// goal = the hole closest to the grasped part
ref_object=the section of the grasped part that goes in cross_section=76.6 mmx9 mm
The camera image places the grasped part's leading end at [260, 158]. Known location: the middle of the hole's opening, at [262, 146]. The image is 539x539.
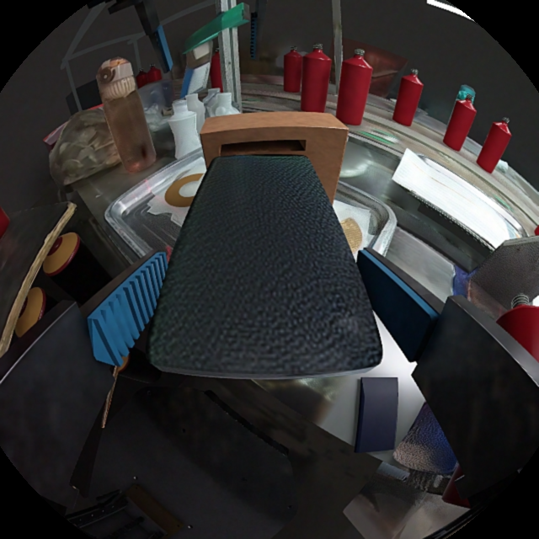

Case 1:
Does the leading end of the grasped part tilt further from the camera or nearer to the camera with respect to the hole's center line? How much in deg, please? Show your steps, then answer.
Leading end at [260, 158]
50 mm back along its center line: [260, 187]
If it were straight, that would be at [267, 193]
The difference has a component of 6.4 px nearer to the camera
At about 1.27 px/mm, that's 6.4 / 1.27 = 5.0 mm
Its tail end leans asin(5.0 / 50) = 6° that way, so its leading end points further from the camera
Final answer: further, 6°

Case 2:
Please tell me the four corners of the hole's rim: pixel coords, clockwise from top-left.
[218, 145], [306, 139], [305, 151], [219, 156]

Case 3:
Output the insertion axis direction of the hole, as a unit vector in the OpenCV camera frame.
[-0.12, -0.82, 0.57]

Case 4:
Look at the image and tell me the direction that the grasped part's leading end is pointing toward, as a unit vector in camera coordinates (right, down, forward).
[-0.03, -0.77, 0.64]

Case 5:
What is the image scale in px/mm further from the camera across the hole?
1.0

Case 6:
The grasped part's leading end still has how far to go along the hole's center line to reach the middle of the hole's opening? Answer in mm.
25.7 mm

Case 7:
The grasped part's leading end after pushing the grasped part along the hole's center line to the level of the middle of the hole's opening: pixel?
[258, 146]

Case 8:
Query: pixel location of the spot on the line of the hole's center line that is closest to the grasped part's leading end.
[265, 158]

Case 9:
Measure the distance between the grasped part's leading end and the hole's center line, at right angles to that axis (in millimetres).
4.3 mm
